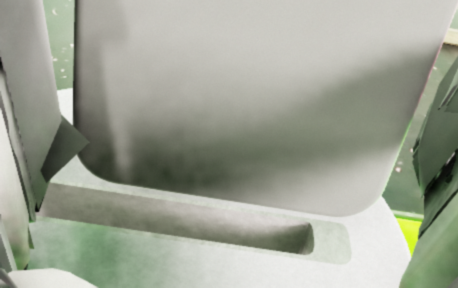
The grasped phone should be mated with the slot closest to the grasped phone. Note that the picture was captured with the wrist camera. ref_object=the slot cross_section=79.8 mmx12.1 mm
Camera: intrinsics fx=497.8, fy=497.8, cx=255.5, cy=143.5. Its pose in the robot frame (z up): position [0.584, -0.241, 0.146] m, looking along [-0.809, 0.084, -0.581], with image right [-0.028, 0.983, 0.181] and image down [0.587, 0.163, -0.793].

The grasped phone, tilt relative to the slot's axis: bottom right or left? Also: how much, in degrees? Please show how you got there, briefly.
Bottom at (227, 193)
30 mm back along its center line: (248, 90)
If it were straight, that would be at (246, 96)
The difference has a component of 1.6 px right
At about 4.32 px/mm, that's 1.6 / 4.32 = 0.4 mm
Its top leans asin(0.4 / 30) = 1° that way, so its bottom points left
Final answer: left, 1°
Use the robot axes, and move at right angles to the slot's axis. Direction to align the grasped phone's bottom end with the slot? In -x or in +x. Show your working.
Move right ≈ -15.6 mm, along [-0.02, 1.00, 0.00]
Move away from the camera ≈ -6.2 mm, along [-1.00, -0.02, 0.00]
x: -15.6 × -0.02 + -6.2 × -1.0 = 6.5 mm
Final answer: +x
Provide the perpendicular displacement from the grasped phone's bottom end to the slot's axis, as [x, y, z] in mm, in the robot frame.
[6.5, -15.5, 0.0]
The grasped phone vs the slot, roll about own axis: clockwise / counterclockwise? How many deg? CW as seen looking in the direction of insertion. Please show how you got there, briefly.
Across its bottom, its midline runs from (99, 174) to (348, 212)
Matched to the slot, that would run from (99, 172) to (348, 213)
So it's rolled about 1° counterclockwise
Final answer: counterclockwise, 1°
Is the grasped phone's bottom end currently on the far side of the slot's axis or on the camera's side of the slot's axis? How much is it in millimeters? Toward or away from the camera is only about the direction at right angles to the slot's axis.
far side, 6.2 mm
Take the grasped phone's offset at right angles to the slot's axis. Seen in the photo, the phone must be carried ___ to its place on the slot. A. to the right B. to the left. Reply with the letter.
B
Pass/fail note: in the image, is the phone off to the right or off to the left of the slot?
Off to the right
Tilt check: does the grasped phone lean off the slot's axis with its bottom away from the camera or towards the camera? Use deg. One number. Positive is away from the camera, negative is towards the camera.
-6
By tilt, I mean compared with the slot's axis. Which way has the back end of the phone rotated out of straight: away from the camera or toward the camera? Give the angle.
Away from the camera, 6°
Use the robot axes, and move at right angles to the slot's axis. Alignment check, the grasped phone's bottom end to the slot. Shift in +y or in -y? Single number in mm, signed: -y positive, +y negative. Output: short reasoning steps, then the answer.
Move right ≈ -15.6 mm, along [-0.02, 1.00, 0.00]
Move away from the camera ≈ -6.2 mm, along [-1.00, -0.02, 0.00]
y: -15.6 × 1.0 + -6.2 × -0.02 = -15.5 mm
Final answer: 15.5
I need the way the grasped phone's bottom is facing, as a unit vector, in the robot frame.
[0.11, -0.01, -0.99]
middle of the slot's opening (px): (162, 216)
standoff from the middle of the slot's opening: 5.2 mm
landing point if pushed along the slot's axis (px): (224, 207)
